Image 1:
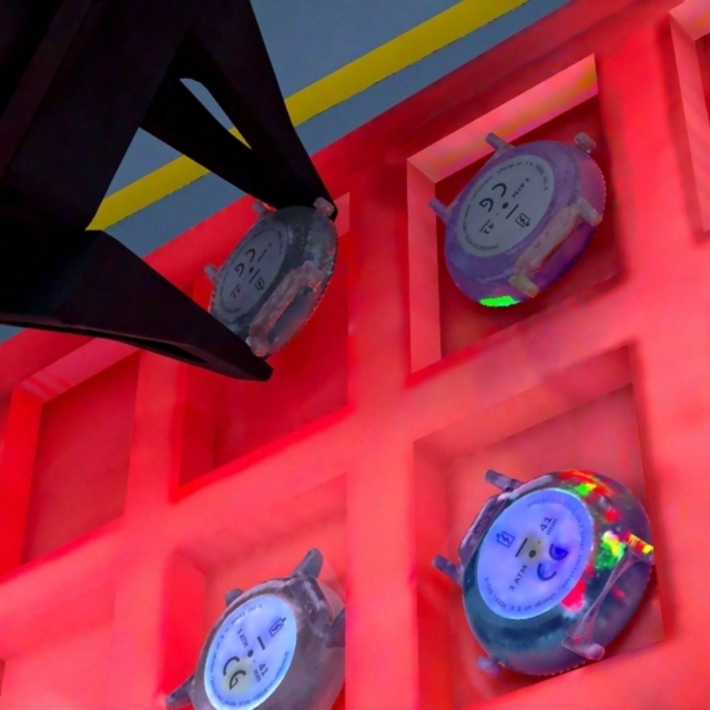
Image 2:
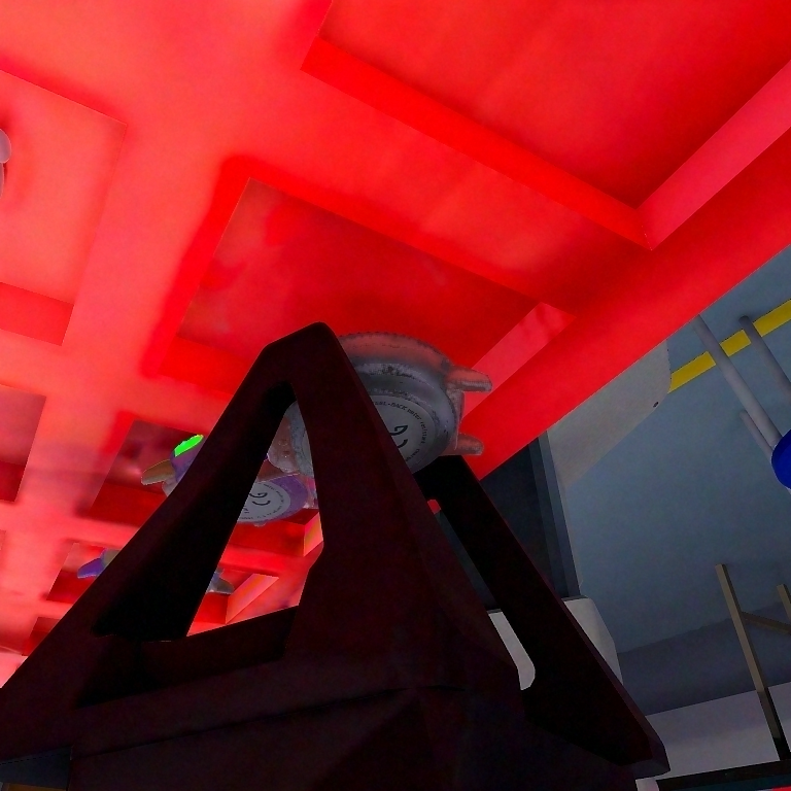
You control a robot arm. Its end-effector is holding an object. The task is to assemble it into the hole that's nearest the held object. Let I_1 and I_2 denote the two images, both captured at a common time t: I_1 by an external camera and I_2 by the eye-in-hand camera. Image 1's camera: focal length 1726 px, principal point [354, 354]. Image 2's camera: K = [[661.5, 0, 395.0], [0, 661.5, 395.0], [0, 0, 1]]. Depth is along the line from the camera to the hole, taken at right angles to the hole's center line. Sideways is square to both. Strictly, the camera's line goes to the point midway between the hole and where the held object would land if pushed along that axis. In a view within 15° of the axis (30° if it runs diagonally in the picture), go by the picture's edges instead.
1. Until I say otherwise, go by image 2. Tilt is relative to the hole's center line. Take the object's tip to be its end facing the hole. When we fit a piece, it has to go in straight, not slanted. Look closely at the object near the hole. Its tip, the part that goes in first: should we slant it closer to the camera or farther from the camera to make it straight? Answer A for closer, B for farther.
A

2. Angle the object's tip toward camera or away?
toward

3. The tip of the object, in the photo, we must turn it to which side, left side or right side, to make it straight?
right

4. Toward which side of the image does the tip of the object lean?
Left

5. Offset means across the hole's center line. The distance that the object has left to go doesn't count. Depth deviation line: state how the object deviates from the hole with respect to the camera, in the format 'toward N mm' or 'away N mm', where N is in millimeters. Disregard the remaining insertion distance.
away 12 mm

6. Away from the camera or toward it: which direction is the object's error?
Away from the camera.

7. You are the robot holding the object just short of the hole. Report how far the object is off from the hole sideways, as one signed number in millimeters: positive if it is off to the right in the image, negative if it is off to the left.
+1 mm

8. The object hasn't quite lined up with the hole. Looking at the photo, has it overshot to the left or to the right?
It has overshot to the right.
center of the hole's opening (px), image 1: [265, 338]
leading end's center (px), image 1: [284, 291]
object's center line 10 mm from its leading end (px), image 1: [254, 272]
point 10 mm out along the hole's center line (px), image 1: [238, 318]
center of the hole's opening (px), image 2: [359, 345]
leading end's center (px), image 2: [363, 400]
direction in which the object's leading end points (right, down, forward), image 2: [-0.15, -0.74, 0.66]
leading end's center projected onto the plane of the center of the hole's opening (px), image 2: [363, 382]
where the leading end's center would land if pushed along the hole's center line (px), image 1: [298, 301]

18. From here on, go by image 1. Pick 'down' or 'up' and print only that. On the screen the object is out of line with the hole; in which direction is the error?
up

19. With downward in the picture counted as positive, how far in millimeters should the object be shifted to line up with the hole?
+12 mm

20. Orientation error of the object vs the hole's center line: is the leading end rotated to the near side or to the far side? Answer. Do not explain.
near side

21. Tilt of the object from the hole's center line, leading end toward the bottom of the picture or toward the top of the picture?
up
